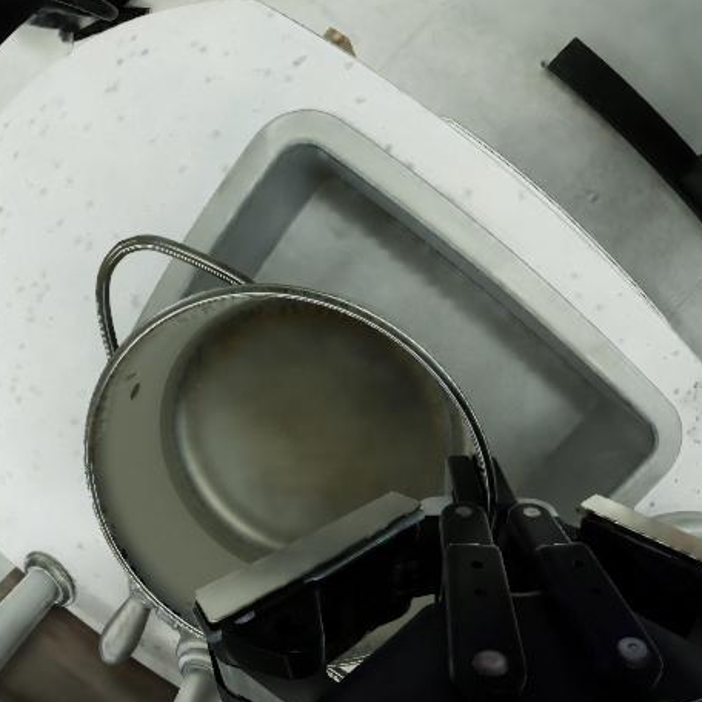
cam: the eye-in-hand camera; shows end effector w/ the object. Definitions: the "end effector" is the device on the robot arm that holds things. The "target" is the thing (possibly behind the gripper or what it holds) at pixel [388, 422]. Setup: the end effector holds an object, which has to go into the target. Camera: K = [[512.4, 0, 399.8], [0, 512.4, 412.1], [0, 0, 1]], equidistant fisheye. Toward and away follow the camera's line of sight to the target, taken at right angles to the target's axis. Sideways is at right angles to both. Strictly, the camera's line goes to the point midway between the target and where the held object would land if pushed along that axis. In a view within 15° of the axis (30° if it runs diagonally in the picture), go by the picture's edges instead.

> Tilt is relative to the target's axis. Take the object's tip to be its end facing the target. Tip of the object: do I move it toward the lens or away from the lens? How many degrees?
Toward the lens, 2°
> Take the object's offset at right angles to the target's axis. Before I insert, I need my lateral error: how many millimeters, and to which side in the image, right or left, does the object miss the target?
28.3 mm, left
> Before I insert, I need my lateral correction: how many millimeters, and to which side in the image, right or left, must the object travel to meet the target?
28.3 mm, right
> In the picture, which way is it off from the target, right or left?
left
